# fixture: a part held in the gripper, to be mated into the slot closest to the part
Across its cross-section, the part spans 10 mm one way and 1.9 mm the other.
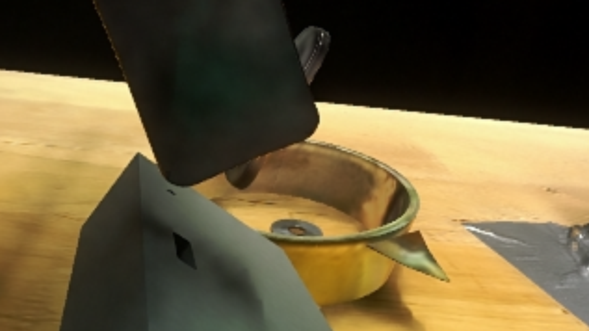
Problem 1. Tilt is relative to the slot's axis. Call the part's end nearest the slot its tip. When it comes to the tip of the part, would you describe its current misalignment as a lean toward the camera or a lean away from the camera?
Away
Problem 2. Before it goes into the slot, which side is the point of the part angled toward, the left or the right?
It's angled toward the right.
